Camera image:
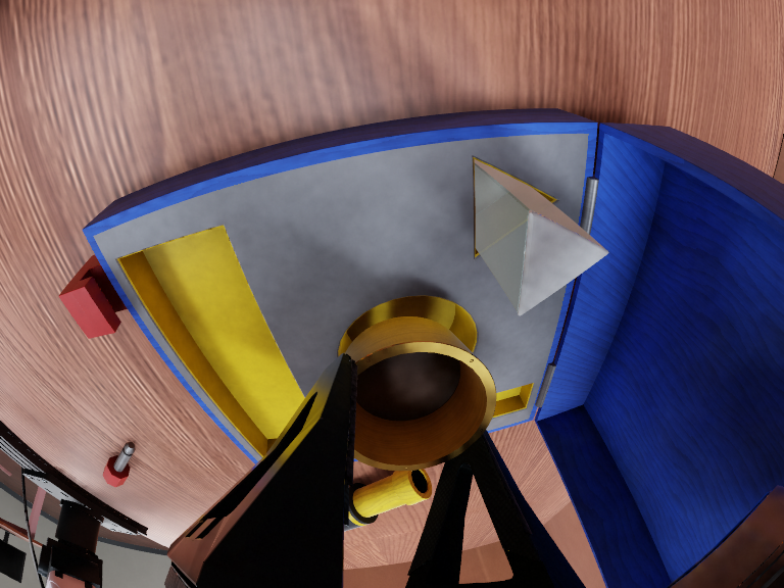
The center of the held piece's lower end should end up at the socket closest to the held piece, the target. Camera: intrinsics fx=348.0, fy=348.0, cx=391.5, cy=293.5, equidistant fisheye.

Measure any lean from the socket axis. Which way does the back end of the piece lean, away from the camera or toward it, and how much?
Toward the camera, 16.4 degrees.
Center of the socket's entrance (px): (409, 352)
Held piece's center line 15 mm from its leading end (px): (409, 396)
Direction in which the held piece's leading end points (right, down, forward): [-0.09, -0.36, 0.93]
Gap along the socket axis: 10 mm
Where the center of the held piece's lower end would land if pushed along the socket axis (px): (400, 354)
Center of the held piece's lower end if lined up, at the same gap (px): (414, 371)
